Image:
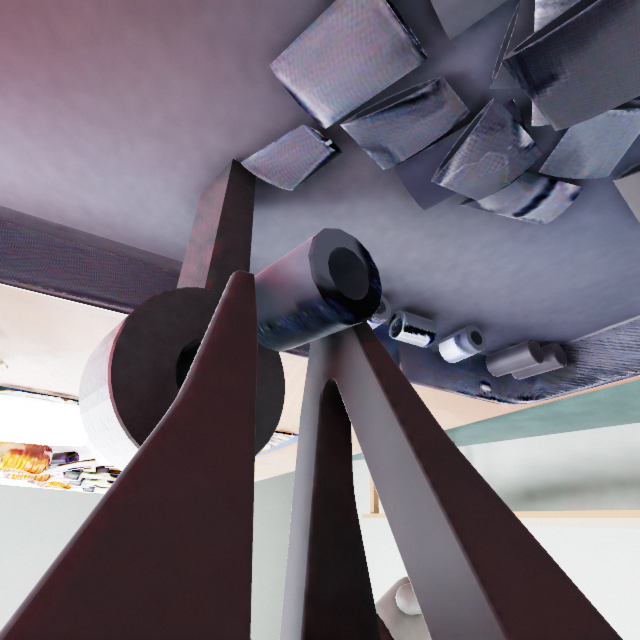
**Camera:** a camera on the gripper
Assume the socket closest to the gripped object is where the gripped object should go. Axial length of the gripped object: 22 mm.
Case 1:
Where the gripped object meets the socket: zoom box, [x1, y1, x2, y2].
[70, 210, 400, 540]
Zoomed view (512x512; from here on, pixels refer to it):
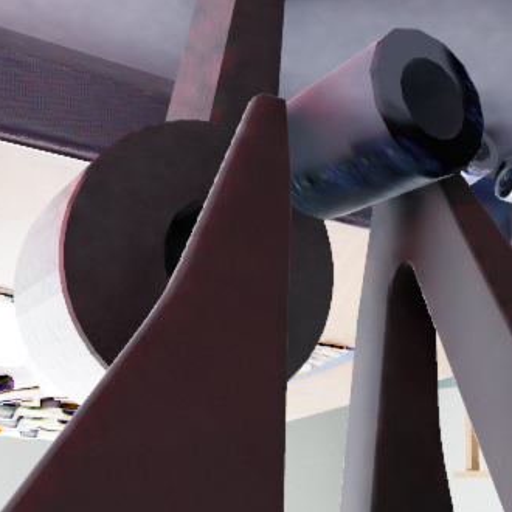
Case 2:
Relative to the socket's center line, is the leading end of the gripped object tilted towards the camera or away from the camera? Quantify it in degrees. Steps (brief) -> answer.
Leading end at (315, 159)
20 mm back along its center line: (420, 101)
If it were straight, that would be at (428, 97)
The difference has a component of 8.6 px towards the camera
At about 5.49 px/mm, that's 8.6 / 5.49 = 1.6 mm
Its back end leans asin(1.6 / 20) = 5° that way, so its leading end points away from the camera
Answer: Away, 5°
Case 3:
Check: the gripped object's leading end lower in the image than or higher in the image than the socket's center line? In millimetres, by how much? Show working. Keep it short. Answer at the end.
Leading end at (315, 159), socket at (220, 255)
Gap along the axis ≈ 31.1 mm
Pushed straight in, it lands at (200, 222)
Its miss has a component of 37.4 px up in the image
Scale that way ≈ 6.14 px/mm
Offset = 37.4 / 6.14 = 6.1 mm
Answer: Higher, 6.1 mm
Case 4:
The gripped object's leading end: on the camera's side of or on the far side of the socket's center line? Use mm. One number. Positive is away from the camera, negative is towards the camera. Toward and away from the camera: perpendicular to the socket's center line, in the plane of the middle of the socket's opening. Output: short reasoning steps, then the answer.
Leading end at (315, 159), socket at (220, 255)
Gap along the axis ≈ 31.1 mm
Pushed straight in, it lands at (200, 222)
Its miss has a component of 2.4 px towards the camera
Scale that way ≈ 5.5 px/mm
Offset = 2.4 / 5.5 = 0.4 mm
Answer: -0.4
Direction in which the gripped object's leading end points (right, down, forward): [-0.64, 0.29, 0.72]
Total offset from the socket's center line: 6.1 mm
